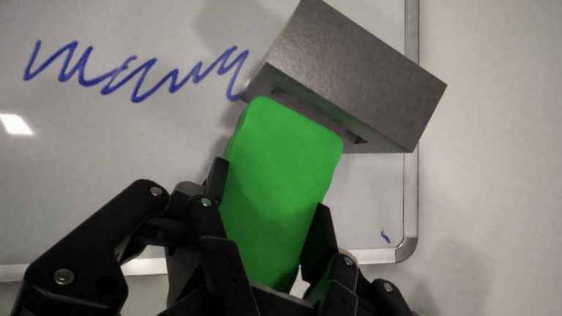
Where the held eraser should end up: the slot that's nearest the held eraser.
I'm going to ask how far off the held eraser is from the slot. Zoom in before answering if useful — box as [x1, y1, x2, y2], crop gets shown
[150, 0, 450, 300]
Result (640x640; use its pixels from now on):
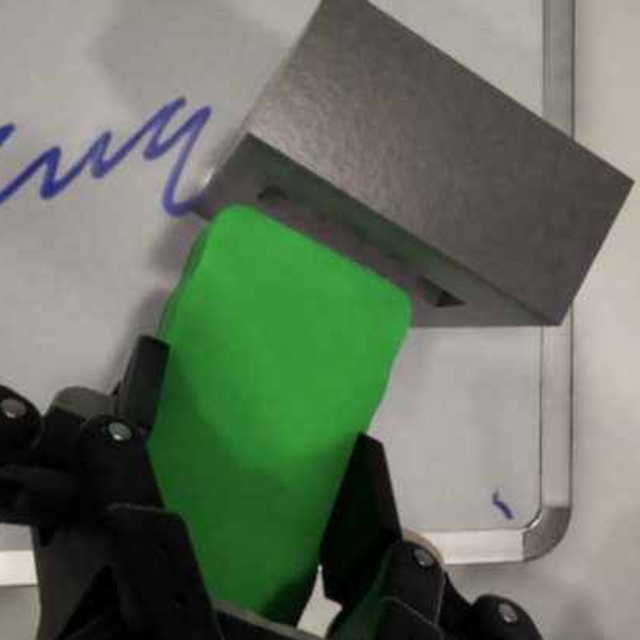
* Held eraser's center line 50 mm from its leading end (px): (240, 435)
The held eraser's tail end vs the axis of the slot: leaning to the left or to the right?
Right
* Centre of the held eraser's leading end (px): (313, 254)
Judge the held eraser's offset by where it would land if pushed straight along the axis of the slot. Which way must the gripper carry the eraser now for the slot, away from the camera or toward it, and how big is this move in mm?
Away from the camera, 4.2 mm.
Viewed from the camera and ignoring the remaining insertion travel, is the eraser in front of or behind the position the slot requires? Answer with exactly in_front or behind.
in_front
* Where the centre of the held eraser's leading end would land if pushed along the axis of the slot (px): (327, 228)
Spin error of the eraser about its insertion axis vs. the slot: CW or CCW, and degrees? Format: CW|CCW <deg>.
CW 3
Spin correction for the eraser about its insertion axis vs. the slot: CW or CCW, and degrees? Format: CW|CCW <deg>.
CCW 3
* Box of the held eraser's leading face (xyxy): [217, 197, 412, 303]
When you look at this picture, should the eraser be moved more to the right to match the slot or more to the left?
right
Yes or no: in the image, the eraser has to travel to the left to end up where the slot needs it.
No
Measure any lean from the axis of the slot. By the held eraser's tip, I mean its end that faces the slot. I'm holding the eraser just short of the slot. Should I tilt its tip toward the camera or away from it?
Toward the camera.
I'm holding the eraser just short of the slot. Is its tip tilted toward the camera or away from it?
Away from the camera.
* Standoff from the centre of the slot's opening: 7.6 mm
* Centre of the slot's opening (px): (359, 250)
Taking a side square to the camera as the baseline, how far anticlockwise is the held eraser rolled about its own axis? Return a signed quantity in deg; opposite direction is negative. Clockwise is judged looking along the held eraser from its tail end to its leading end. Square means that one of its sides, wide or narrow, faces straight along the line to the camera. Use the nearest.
-15
